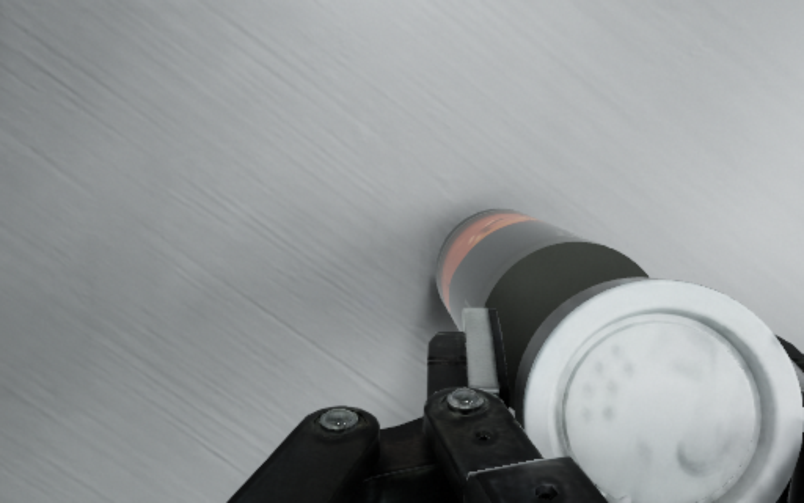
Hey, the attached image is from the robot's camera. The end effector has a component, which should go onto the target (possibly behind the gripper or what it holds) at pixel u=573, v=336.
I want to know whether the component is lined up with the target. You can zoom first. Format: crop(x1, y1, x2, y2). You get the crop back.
crop(360, 73, 790, 503)
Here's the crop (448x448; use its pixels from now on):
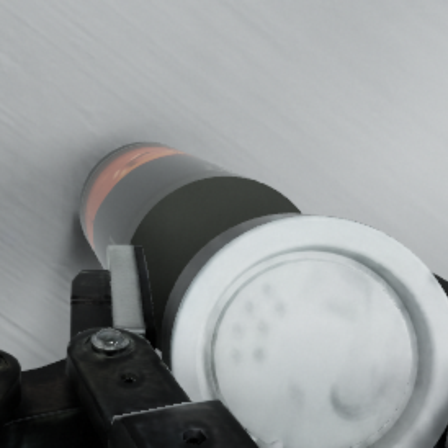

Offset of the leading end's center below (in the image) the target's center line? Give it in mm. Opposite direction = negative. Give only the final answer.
+1

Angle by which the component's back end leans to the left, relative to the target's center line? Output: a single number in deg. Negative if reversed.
+5

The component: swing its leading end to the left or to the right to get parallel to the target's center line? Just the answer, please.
left

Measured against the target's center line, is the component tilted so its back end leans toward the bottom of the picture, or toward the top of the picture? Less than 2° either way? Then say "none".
up

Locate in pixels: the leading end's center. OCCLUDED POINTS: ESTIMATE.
[291, 343]

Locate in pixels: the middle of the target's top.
[222, 275]

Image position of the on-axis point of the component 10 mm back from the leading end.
[310, 357]

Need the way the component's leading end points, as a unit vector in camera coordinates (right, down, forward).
[0.03, -0.01, 1.00]

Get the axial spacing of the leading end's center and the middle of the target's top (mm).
40 mm

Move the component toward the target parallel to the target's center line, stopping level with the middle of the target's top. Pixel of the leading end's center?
[221, 277]
